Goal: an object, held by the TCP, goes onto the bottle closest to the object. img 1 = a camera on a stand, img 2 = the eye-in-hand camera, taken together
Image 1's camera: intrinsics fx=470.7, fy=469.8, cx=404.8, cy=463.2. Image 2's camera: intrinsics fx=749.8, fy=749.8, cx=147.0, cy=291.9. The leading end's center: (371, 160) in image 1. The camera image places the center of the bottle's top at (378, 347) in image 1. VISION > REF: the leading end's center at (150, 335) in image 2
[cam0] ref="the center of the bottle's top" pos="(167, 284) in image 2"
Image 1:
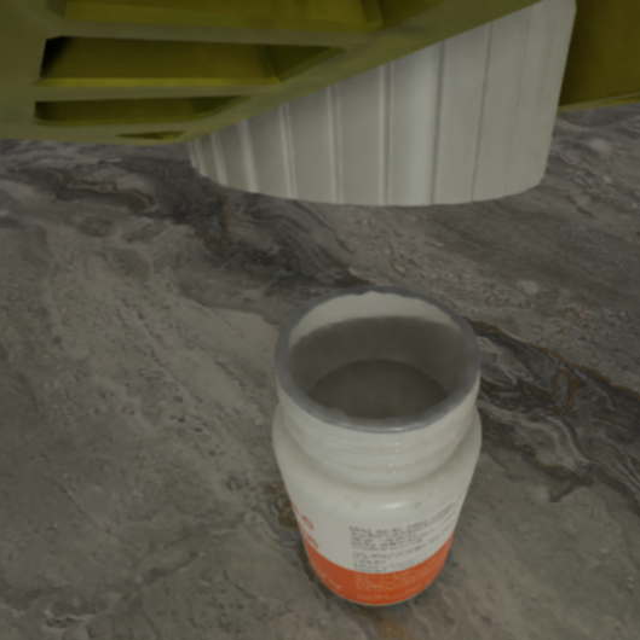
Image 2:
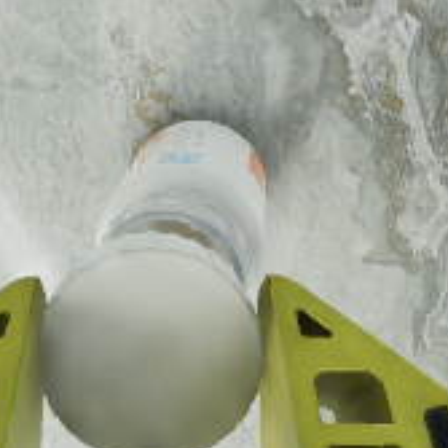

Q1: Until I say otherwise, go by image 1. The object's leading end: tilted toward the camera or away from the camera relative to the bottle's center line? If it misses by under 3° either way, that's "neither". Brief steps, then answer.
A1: If it were straight, the object would be seen about 66° from end-on
It's seen about 80° from end-on
Its rear end leans 80 - 66 = 14° away from the camera, so its leading end points toward the camera
Final answer: toward
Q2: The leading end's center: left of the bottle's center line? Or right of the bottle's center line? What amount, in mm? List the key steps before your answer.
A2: Leading end at (371, 160), bottle at (378, 347)
Gap along the axis ≈ 28.7 mm
Pushed straight on, it lands at (373, 340)
Its miss has a component of 5.2 px left
Scale that way ≈ 5.81 px/mm
Offset = 5.2 / 5.81 = 0.9 mm
Final answer: left, 0.9 mm
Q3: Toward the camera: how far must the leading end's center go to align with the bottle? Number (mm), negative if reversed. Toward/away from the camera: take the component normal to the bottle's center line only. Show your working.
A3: Image 1: leading end at (371, 160), bottle at (378, 347)
Image 2: leading end at (150, 335), bottle at (167, 284)
Let g be the gap along the axis, d the offset away from image 1's camera, and s the offset to the right in image 1
s ≈ -0.9 mm
In image 1 it looks 22.3 mm out along the axis: 0.74 g + 0.68 d = 22.3
In image 2 it looks 10.7 mm out along the axis: 0.43 g - 0.84 d + 0.33 s = 10.7
Solving: g = 28.7 mm, d = 1.6 mm
Final answer: 1.6
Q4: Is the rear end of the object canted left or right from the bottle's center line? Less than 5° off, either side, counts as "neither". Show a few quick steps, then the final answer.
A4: Leading end at (371, 160)
10 mm back along its center line: (371, 52)
If it were straight, that would be at (371, 57)
The difference has a component of 0.1 px right
At about 9.4 px/mm, that's 0.1 / 9.4 = 0.0 mm
Its rear end leans asin(0.0 / 10) = 0° that way
Final answer: neither
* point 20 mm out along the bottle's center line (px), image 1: (379, 236)
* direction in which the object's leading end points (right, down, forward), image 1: [-0.04, 0.74, 0.67]
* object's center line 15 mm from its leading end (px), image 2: (150, 360)
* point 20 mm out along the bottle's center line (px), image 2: (155, 323)
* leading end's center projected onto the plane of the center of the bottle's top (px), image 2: (168, 276)
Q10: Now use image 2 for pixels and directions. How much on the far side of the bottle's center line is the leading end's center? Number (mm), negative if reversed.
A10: -1.9
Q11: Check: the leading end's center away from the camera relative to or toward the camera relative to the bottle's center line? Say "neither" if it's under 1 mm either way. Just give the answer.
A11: toward
